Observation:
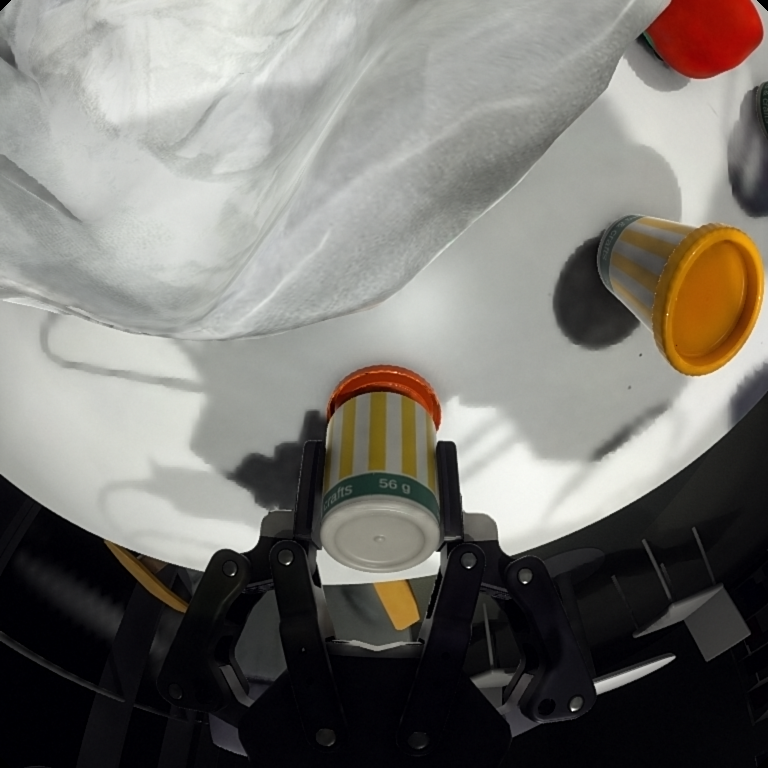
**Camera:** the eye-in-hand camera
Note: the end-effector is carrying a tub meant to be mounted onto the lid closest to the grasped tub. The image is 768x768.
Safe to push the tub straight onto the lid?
No. Tilt the tub's rear end 4° farther from the camera, pivoting on its leading end. Then push it straight on.
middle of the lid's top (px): [383, 421]
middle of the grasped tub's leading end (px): [381, 439]
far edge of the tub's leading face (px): [380, 478]
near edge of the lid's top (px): [384, 381]
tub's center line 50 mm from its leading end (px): [379, 533]
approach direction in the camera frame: [0.01, -0.55, 0.84]
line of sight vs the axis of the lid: 39°
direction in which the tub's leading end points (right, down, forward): [0.01, -0.48, 0.87]
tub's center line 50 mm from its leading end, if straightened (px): [378, 540]
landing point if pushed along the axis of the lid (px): [381, 422]
